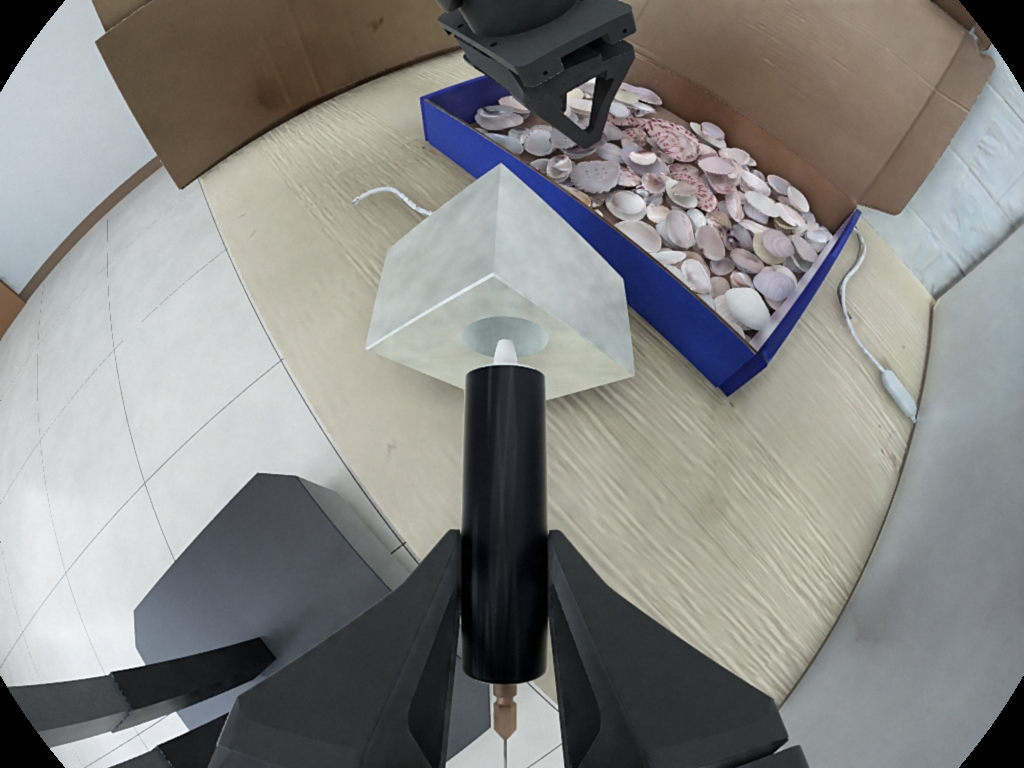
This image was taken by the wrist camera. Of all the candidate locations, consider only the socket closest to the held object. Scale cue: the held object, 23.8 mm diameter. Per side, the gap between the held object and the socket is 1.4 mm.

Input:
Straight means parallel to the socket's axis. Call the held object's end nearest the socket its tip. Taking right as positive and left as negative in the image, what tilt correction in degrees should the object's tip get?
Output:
2°

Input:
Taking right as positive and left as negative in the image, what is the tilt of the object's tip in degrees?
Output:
-2°

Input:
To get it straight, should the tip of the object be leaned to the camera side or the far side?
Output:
Lean it 4° to the far side.
